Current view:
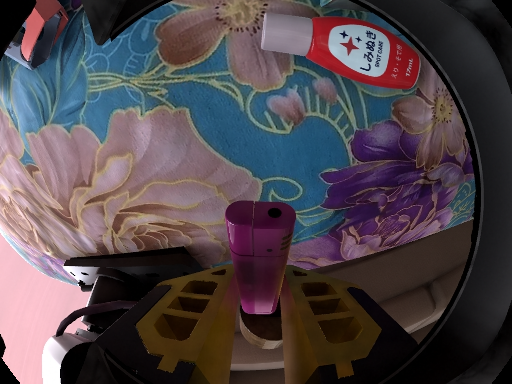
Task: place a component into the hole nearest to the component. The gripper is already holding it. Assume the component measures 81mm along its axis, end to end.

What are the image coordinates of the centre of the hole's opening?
[273, 309]
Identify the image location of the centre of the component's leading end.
[259, 306]
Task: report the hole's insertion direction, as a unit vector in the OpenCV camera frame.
[-0.06, 0.78, 0.62]
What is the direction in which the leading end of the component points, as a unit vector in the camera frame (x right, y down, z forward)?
[0.01, 0.76, 0.65]
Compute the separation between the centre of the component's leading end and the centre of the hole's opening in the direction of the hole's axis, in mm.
10 mm
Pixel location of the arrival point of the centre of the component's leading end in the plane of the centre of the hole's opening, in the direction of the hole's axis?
[258, 311]
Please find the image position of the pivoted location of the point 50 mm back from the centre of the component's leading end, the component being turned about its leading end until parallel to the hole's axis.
[268, 262]
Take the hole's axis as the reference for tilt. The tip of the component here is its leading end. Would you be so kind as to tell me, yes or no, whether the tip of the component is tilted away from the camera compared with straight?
Yes
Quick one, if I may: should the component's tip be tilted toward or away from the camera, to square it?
Toward
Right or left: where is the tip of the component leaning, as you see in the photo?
right
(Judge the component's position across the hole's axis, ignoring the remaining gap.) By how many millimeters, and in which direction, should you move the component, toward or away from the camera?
5 mm away from the camera
